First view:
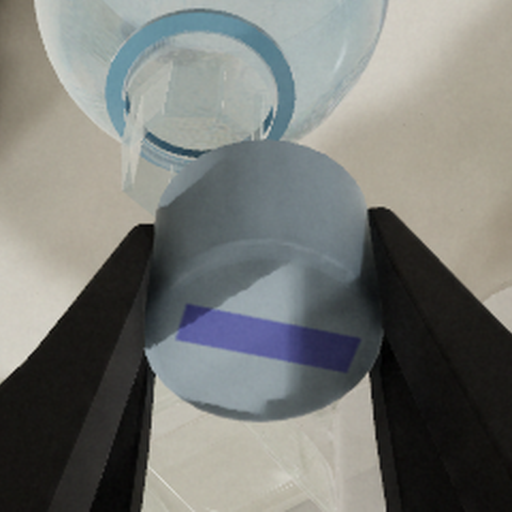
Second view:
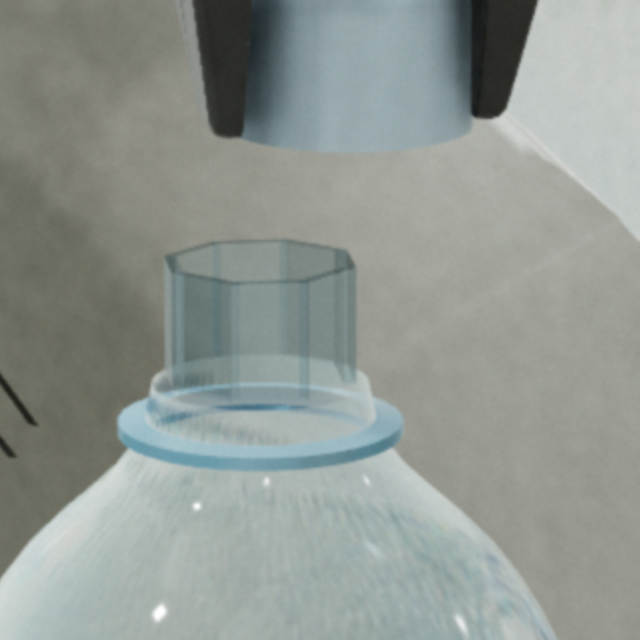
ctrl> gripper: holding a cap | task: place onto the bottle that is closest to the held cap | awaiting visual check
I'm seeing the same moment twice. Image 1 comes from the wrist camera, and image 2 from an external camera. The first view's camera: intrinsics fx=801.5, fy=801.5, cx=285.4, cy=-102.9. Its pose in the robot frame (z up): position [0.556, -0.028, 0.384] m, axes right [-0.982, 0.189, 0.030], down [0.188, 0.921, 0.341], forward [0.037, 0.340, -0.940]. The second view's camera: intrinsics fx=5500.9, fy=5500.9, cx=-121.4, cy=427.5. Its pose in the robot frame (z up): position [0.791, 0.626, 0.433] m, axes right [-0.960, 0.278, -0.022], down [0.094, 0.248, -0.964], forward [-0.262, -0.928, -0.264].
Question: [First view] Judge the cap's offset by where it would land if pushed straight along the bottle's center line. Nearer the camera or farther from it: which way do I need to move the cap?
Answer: Farther from it.
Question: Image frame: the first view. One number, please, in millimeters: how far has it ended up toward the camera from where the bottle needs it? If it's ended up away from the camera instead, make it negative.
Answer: +3 mm
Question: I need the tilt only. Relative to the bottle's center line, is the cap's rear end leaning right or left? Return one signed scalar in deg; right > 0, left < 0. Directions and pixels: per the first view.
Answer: 0
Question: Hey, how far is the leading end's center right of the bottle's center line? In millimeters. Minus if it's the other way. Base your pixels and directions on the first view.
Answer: 10
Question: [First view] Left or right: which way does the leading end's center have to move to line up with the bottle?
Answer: left
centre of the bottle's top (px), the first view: (192, 168)
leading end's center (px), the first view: (262, 228)
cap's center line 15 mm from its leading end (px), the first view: (263, 324)
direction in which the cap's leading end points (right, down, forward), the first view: [-0.04, -0.35, 0.93]
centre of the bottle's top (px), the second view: (259, 261)
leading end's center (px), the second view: (347, 124)
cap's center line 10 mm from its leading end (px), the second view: (348, 38)
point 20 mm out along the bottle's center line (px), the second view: (258, 90)
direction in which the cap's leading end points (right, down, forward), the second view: [0.01, 0.96, 0.28]
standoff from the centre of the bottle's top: 15 mm
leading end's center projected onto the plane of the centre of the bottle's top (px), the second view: (347, 252)
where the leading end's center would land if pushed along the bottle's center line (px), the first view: (262, 155)
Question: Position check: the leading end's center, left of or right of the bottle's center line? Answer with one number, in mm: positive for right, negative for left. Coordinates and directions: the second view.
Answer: 10
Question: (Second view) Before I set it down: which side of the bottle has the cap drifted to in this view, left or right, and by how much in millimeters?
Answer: Right, 10 millimeters
